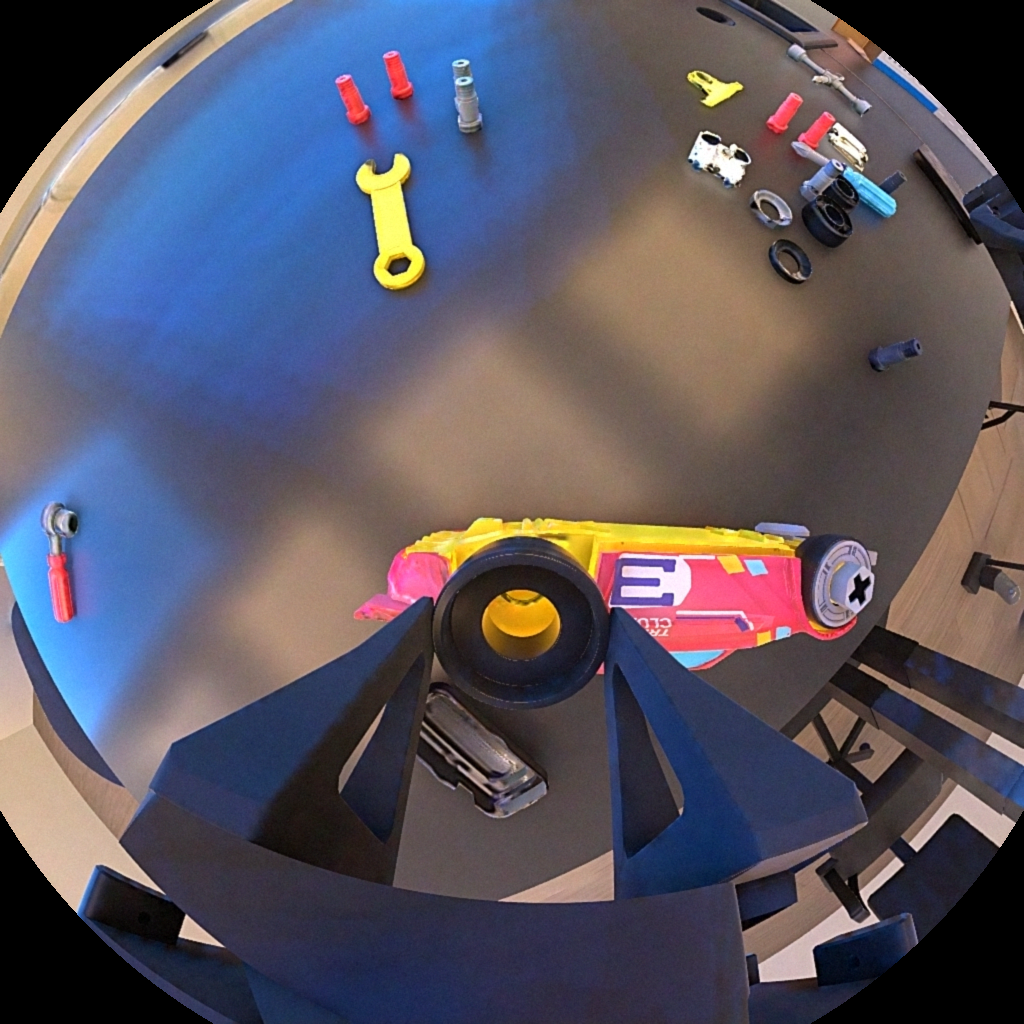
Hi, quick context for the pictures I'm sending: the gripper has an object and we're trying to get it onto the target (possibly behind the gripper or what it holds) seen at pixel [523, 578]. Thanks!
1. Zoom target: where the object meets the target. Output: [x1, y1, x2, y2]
[400, 510, 630, 740]
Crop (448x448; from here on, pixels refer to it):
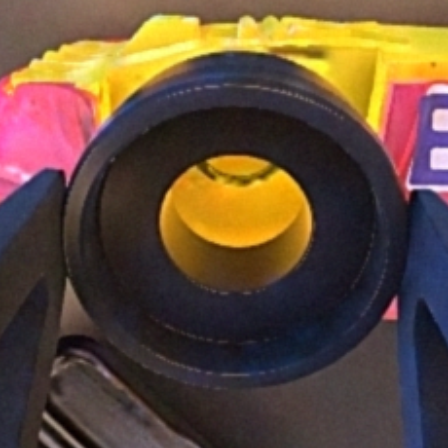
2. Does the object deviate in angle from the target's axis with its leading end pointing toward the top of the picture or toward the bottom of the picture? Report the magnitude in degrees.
Up, 6.1°
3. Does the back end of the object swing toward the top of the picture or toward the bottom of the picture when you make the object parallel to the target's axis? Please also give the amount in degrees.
Up, 6.1°
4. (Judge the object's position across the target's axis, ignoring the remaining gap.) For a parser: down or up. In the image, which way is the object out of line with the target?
down
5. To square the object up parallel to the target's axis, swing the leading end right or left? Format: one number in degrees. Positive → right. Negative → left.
-1.6
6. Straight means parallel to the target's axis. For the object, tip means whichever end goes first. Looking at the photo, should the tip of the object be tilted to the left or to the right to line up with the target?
To the left.
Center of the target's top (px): [239, 134]
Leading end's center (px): [237, 185]
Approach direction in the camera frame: [0.02, -0.05, 1.00]
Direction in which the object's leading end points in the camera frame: [0.05, -0.16, 0.99]
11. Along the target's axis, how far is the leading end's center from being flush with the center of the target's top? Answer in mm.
Can't tell exactly when looking along the axis: probably 12 to 27 mm. A side view would help.
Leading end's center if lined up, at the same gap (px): [240, 157]
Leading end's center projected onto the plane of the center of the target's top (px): [237, 159]
